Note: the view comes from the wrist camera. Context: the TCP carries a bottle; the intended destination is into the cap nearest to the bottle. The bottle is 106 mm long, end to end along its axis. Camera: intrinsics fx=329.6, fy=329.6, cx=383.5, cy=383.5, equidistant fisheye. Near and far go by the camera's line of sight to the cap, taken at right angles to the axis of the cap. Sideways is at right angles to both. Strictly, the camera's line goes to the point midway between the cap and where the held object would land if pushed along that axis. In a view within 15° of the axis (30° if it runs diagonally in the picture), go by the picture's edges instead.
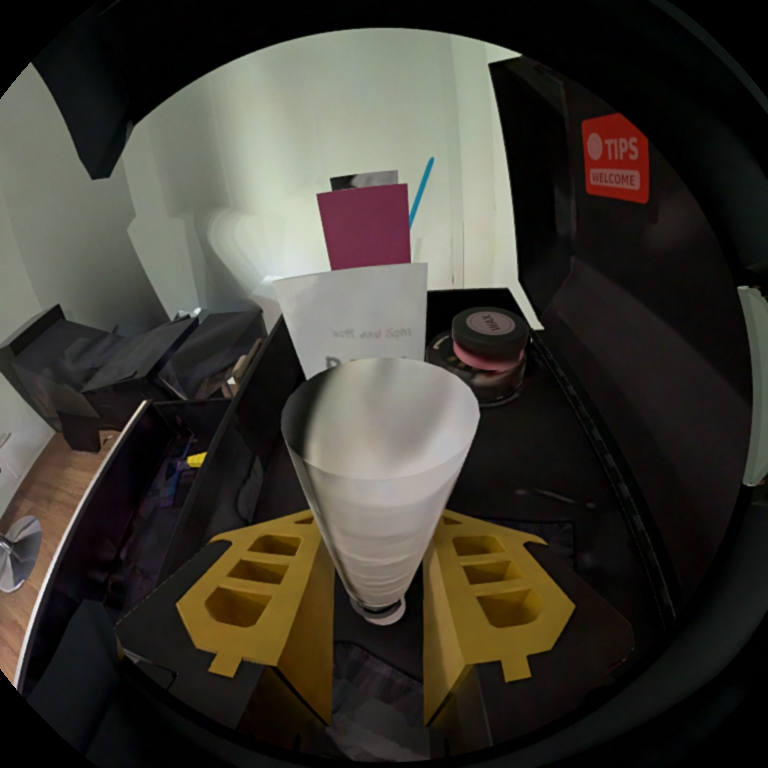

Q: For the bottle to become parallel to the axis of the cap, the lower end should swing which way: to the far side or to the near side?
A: Near side
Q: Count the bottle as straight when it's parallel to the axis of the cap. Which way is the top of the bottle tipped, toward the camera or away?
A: toward
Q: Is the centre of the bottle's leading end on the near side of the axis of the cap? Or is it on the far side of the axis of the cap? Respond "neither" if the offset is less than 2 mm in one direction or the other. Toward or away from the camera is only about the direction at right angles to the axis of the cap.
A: neither
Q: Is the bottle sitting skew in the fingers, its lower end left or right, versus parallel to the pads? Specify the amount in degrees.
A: 1° left
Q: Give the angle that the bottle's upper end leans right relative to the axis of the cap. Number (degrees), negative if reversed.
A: 7
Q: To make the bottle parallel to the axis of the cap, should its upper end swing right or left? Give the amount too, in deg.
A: 7° left
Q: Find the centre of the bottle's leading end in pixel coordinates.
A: (375,592)
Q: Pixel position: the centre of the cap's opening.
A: (376,594)
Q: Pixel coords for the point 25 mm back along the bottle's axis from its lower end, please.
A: (376,574)
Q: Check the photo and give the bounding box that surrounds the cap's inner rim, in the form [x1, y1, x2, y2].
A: [355, 574, 398, 613]
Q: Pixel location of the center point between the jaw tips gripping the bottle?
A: (379,517)
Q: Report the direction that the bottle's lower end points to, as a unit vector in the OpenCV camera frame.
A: [-0.03, 0.78, 0.62]
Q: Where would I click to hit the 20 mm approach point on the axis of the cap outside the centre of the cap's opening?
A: (370,580)
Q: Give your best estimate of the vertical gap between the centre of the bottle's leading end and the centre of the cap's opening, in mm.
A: 3.6
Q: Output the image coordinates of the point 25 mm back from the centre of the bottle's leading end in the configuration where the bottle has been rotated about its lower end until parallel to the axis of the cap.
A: (367,574)
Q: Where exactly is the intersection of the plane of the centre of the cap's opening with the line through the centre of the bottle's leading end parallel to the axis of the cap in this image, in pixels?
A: (376,594)
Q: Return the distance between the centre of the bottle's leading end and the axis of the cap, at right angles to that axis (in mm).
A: 0.2
